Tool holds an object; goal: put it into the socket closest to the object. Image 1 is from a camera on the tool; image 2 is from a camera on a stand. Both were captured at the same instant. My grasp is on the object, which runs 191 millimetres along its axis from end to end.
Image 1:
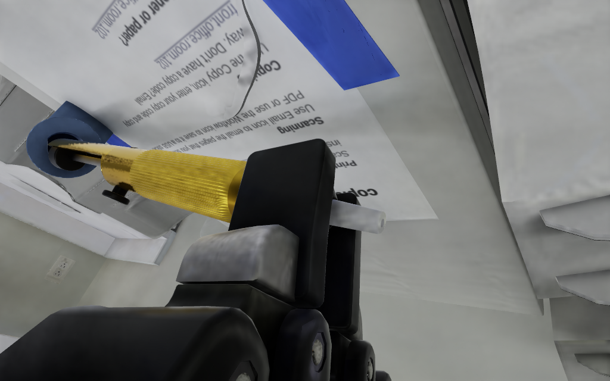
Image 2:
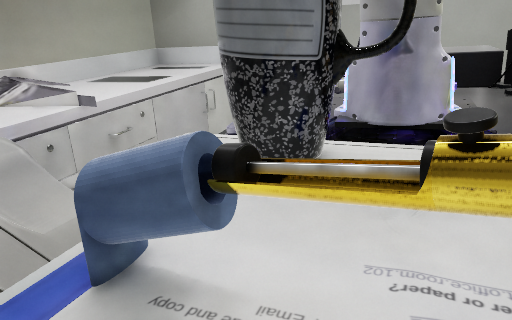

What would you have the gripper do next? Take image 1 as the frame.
Swing the object's tail end 16 degrees left and 4 degrees up in the image, pivoting on its leading end. Move the object 1.3 mm right and 3.1 mm up in the image. Then push it straight in.
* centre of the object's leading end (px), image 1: (65, 153)
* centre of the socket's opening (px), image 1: (66, 147)
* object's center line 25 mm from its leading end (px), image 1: (83, 157)
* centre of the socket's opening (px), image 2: (213, 179)
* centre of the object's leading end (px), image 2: (223, 168)
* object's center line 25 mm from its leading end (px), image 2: (284, 171)
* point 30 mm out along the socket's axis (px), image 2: (290, 164)
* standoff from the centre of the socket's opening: 6.2 mm
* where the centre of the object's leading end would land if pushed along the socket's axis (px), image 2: (208, 171)
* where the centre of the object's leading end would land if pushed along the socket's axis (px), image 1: (64, 153)
